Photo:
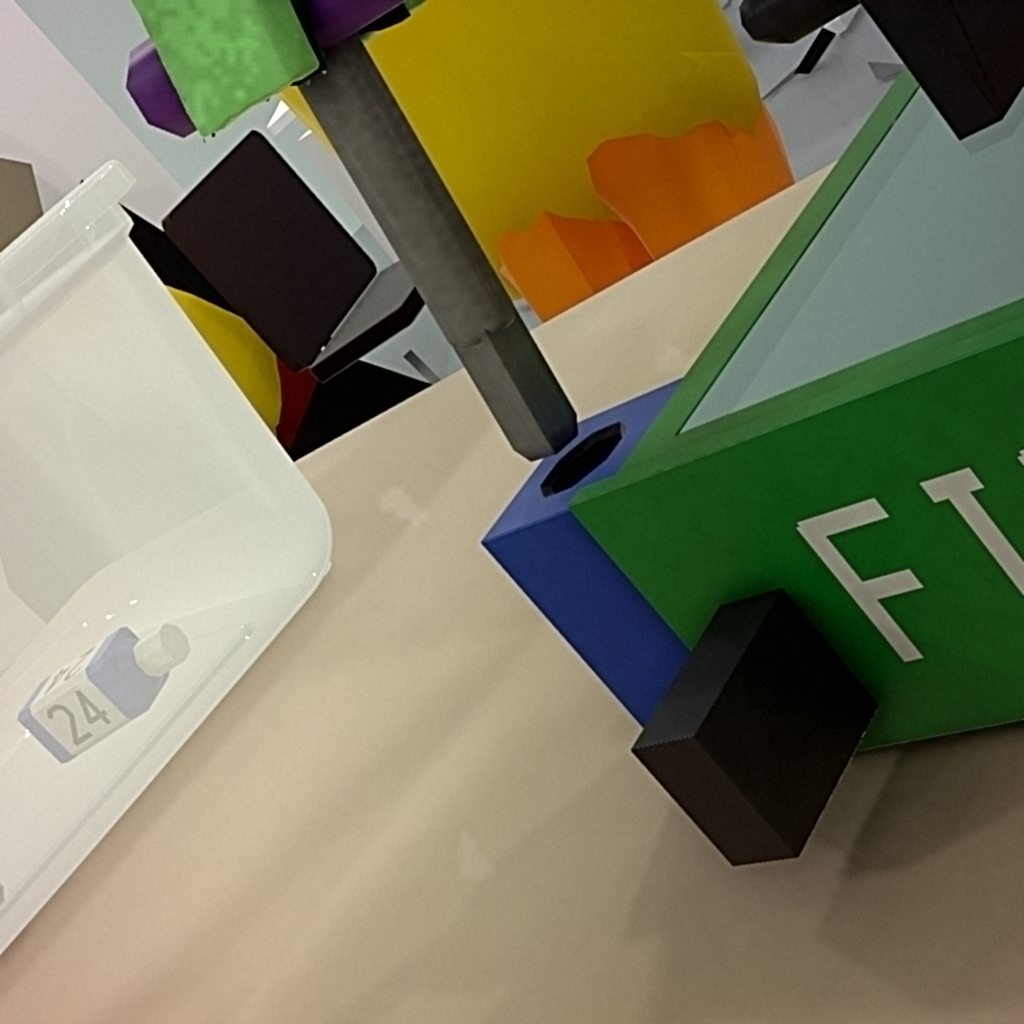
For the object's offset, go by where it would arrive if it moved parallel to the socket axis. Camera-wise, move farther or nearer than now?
Nearer
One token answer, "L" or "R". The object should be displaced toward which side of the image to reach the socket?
R
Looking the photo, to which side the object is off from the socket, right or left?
Left
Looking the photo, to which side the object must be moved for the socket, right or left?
Right
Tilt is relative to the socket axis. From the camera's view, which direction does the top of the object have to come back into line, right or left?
Left
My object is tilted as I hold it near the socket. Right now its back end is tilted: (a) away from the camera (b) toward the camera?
a
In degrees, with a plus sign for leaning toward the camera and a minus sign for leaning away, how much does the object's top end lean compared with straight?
-3°
